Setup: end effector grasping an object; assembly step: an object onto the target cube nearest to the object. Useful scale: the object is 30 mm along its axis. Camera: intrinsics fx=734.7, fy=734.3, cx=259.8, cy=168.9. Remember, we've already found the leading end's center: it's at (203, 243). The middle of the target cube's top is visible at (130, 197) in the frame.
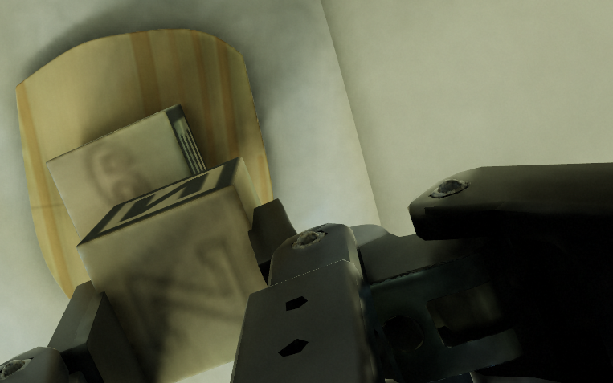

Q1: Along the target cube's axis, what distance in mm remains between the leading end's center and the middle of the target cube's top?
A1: Can't tell exactly from nearly end-on: about 0 to 16 mm. A side view would help.
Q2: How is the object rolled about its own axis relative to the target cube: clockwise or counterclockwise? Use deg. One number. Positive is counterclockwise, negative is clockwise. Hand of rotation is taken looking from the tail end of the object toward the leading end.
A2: -1
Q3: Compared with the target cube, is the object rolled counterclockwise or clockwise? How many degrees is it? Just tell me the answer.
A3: clockwise, 1 degree
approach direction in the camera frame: [0.00, -0.14, 0.99]
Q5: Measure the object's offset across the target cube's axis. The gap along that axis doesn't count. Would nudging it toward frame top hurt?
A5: No
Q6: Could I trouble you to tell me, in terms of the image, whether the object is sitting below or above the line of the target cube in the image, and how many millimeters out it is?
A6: Below, 9 mm
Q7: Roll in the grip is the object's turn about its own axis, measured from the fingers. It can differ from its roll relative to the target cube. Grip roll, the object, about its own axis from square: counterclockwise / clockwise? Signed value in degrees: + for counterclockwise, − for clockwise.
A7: -1
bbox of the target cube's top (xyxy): [41, 109, 218, 282]
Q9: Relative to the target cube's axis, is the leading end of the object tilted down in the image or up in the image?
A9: up
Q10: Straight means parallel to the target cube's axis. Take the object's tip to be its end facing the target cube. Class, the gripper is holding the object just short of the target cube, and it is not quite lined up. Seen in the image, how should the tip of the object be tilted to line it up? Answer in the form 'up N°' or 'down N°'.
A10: down 2°
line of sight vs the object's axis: 16 degrees
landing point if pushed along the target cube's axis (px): (206, 236)
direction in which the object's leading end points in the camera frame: [0.00, -0.17, 0.98]
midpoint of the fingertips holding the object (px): (199, 285)
